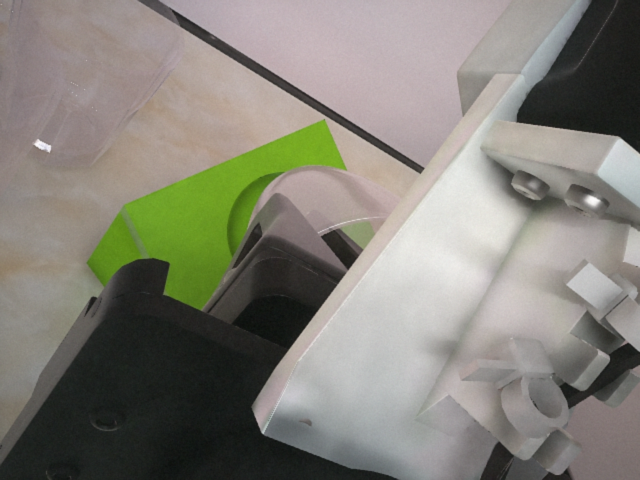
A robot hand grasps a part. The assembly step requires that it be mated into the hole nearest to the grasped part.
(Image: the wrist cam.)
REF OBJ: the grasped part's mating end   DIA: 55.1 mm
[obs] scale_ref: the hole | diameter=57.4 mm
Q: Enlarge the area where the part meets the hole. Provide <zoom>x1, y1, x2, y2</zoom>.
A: <zoom>200, 80, 460, 340</zoom>
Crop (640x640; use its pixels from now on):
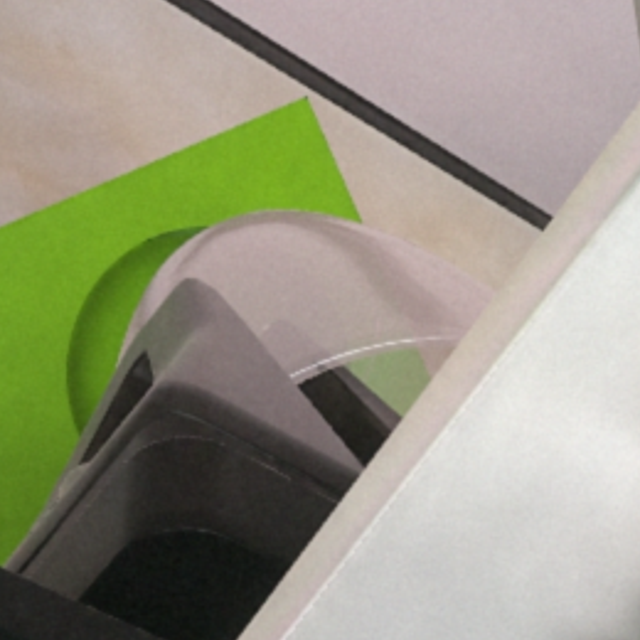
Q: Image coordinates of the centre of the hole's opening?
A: (213, 375)
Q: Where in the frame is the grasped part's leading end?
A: (268, 339)
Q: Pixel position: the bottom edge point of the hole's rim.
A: (240, 521)
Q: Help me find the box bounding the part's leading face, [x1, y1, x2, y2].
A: [129, 207, 401, 462]
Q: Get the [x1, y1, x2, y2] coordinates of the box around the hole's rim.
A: [67, 227, 350, 524]
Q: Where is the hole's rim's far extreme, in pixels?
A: (348, 350)
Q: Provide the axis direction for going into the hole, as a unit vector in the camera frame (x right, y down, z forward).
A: [-0.36, 0.04, 0.93]
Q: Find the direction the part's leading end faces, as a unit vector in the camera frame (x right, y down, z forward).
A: [-0.23, -0.43, 0.87]
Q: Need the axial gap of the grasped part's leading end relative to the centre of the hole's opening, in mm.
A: 31.0 mm
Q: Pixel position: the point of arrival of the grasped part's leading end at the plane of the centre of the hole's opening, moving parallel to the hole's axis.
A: (212, 351)
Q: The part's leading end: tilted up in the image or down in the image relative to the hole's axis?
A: Up
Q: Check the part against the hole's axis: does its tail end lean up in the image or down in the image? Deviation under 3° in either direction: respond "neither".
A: Down
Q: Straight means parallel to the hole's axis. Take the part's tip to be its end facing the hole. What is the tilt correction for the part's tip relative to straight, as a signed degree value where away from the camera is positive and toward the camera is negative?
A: -11°
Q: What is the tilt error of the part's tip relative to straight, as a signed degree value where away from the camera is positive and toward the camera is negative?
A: +11°
